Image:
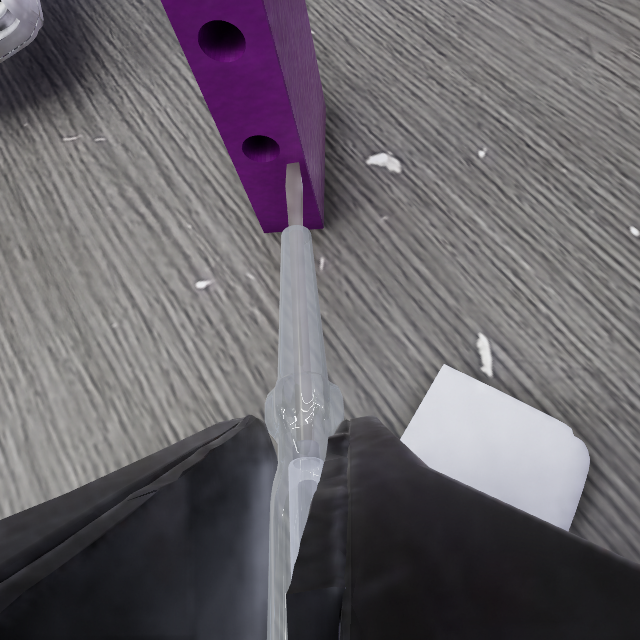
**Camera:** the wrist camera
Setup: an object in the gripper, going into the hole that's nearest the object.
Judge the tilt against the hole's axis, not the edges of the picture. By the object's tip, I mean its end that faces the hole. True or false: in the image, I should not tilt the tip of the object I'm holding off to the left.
True

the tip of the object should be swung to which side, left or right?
right

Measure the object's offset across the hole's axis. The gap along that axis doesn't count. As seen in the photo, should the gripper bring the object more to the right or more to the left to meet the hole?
It should bring it more to the left.

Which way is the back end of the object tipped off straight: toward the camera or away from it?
The back end is tipped toward the camera.

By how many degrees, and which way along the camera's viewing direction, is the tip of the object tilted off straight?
12° away from the camera

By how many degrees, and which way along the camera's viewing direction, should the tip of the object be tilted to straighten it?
12° toward the camera

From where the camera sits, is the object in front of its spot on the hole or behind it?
behind

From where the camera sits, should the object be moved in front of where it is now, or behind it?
in front

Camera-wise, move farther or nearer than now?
Nearer
